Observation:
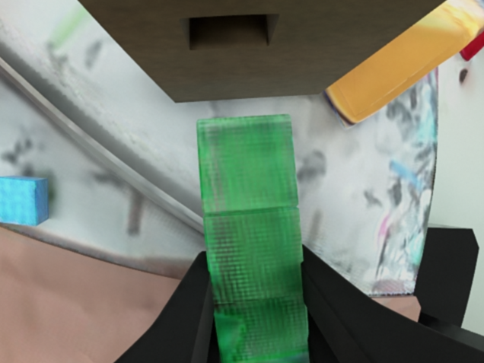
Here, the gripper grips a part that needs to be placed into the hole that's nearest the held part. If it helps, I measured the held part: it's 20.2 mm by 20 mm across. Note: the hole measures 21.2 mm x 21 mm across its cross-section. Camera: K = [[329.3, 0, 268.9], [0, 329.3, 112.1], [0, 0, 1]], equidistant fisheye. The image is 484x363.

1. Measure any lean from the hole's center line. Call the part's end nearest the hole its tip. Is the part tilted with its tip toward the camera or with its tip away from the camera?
It's tilted 3° with its tip away from the camera.
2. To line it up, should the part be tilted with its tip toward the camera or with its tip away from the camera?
Tilt it 3° with its tip toward the camera.
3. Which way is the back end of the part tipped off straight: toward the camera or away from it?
The back end is tipped toward the camera.
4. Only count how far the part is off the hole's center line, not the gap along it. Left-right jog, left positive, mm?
2 mm
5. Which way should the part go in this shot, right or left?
It should go left.
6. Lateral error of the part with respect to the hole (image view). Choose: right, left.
Right
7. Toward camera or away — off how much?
5 mm away from the camera.
